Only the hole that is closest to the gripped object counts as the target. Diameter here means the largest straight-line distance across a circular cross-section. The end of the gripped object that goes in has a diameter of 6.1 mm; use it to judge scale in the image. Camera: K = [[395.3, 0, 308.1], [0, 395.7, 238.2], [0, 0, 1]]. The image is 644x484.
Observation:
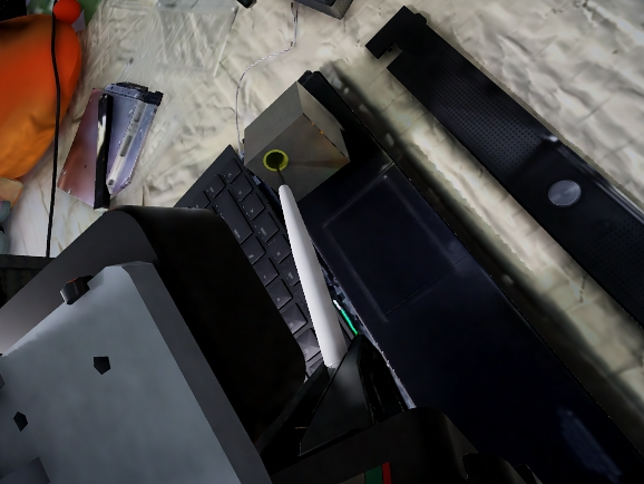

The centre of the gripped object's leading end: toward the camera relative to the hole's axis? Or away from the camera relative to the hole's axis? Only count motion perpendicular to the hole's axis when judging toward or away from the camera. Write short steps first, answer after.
Leading end at [276, 164], hole at [275, 160]
Gap along the axis ≈ 1.6 mm
Pushed straight in, it lands at [276, 163]
Its miss has a component of 2.6 px away from the camera
Scale that way ≈ 1.53 px/mm
Offset = 2.6 / 1.53 = 1.7 mm
So: away

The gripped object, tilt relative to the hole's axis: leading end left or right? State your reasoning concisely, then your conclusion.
Leading end at [276, 164]
50 mm back along its center line: [297, 231]
If it were straight, that would be at [281, 223]
The difference has a component of 15.1 px right
At about 2.09 px/mm, that's 15.1 / 2.09 = 7.2 mm
Its rear end leans asin(7.2 / 50) = 8° that way, so its leading end points left
So: left

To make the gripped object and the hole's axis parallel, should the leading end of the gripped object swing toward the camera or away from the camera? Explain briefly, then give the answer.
If it were straight, the gripped object would be seen about 33° from end-on
It's seen about 42° from end-on
Its rear end leans 42 - 33 = 9° away from the camera, so its leading end points toward the camera
So: away
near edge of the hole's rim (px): [275, 151]
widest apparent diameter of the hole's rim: 20 px
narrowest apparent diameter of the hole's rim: 17 px
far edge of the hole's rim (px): [276, 169]
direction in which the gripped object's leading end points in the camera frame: [-0.25, -0.76, 0.59]
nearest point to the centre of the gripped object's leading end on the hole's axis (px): [275, 162]
